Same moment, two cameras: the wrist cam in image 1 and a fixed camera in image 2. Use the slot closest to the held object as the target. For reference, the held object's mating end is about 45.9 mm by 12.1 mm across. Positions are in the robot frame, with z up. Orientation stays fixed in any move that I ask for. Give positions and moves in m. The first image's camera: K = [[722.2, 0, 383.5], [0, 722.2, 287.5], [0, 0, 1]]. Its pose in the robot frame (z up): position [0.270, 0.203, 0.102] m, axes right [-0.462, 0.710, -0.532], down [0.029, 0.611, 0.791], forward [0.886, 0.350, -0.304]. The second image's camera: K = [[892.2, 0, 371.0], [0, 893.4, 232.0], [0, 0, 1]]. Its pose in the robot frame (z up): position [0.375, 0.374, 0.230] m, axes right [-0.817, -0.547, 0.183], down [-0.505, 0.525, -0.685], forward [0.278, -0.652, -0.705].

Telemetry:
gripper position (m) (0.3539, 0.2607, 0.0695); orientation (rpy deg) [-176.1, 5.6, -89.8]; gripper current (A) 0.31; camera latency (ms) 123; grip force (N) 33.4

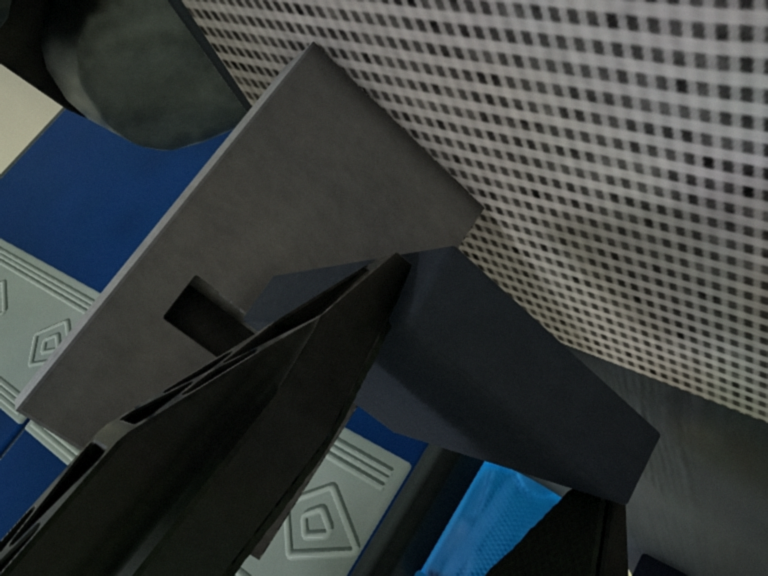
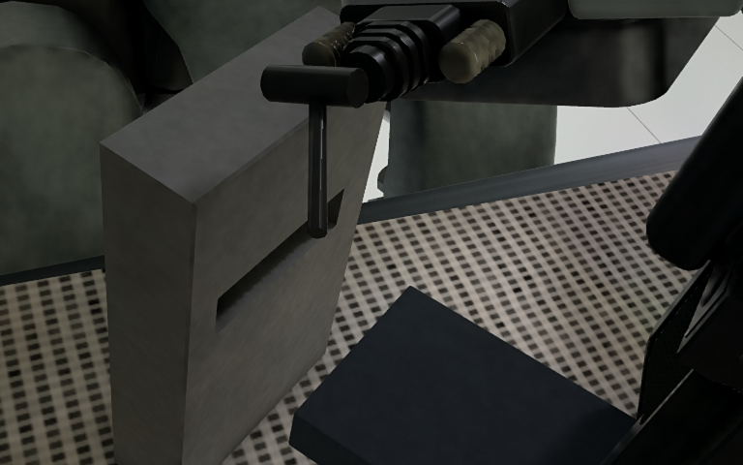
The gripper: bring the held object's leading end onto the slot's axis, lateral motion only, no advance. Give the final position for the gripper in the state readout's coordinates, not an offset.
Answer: (0.3539, 0.2523, 0.0757)

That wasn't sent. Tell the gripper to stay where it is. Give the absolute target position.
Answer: (0.3539, 0.2607, 0.0695)
